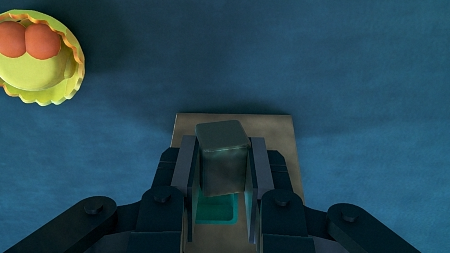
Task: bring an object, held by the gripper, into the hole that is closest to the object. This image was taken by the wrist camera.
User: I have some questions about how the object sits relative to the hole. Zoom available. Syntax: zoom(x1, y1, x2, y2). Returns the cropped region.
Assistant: zoom(170, 120, 300, 250)
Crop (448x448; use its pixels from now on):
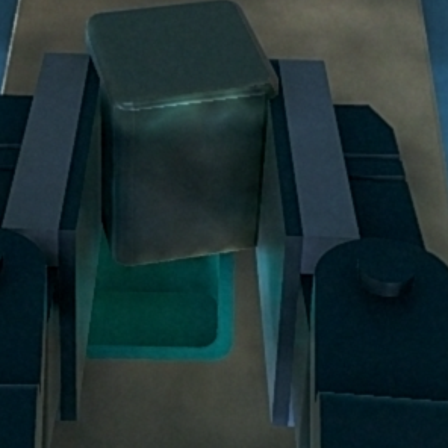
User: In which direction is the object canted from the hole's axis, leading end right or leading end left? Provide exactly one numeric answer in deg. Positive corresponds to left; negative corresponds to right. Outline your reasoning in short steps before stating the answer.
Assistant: Leading end at (174, 209)
20 mm back along its center line: (179, 68)
If it were straight, that would be at (173, 82)
The difference has a component of 5.9 px right
At about 9.24 px/mm, that's 5.9 / 9.24 = 0.6 mm
Its tail end leans asin(0.6 / 20) = 2° that way, so its leading end points left
Answer: +2
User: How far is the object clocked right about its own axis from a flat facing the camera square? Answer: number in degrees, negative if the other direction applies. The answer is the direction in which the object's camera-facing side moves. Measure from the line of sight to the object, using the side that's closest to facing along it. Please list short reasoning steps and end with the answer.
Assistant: Across its leading end, its midline runs from (98, 219) to (249, 198)
Square to the camera, that would run from (97, 206) to (252, 211)
So it's rolled about 15° right
Answer: +15
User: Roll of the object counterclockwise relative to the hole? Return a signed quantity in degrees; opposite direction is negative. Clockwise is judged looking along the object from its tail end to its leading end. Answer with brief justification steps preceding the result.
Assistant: Across its leading end, its midline runs from (98, 219) to (249, 198)
Matched to the hole, that would run from (97, 206) to (252, 212)
So it's rolled about 15° counterclockwise
Answer: +15
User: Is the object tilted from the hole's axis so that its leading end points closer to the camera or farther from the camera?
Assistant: Closer
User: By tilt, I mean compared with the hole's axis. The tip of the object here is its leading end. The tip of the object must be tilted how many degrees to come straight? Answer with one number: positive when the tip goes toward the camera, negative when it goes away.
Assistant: -7°
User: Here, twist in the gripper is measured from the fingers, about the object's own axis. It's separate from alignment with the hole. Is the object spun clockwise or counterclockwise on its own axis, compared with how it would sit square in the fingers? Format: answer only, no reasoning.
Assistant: Counterclockwise
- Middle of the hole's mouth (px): (140, 281)
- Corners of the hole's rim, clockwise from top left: (69, 221), (219, 224), (217, 347), (54, 344)
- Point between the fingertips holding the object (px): (181, 160)
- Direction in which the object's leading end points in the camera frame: [-0.03, 0.84, 0.54]
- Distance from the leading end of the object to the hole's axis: 4.3 mm
